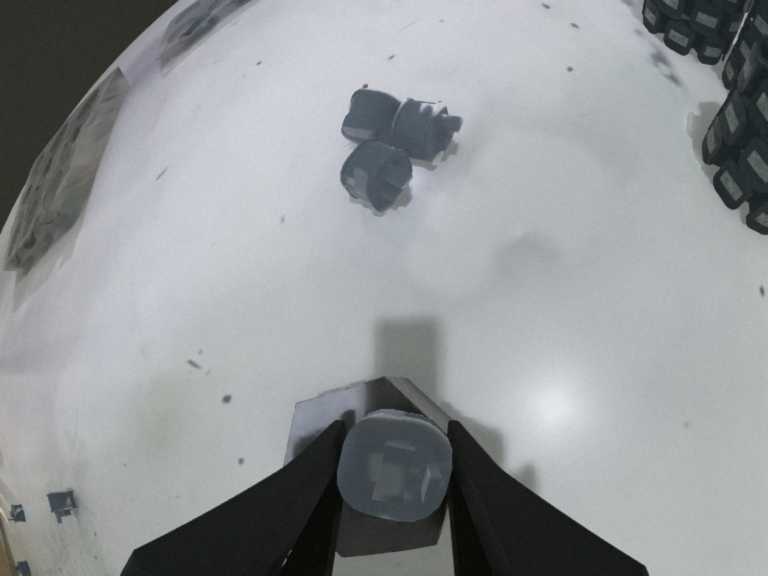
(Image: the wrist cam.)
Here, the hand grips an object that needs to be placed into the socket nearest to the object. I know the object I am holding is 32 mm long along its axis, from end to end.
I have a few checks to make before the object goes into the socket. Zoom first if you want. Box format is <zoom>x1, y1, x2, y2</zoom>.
<zoom>250, 296, 530, 576</zoom>
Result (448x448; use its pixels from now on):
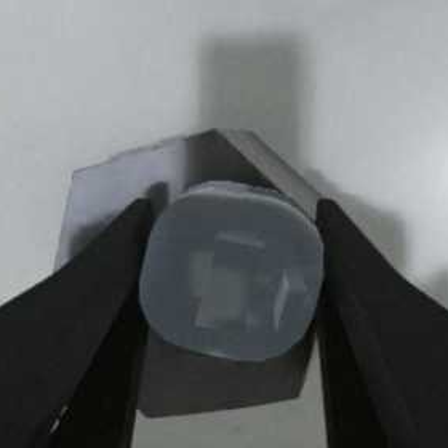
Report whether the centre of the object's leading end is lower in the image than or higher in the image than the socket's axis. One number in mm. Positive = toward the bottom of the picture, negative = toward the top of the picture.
-10
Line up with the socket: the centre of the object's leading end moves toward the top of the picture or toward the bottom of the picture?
down
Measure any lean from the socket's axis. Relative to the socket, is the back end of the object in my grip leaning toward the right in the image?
Yes
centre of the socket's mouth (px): (177, 286)
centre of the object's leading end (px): (235, 255)
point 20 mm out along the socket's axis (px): (141, 308)
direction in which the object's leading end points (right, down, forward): [0.07, 0.25, 0.96]
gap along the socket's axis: 8 mm
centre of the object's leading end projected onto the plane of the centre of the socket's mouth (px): (245, 248)
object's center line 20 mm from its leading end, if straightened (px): (204, 276)
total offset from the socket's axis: 19 mm
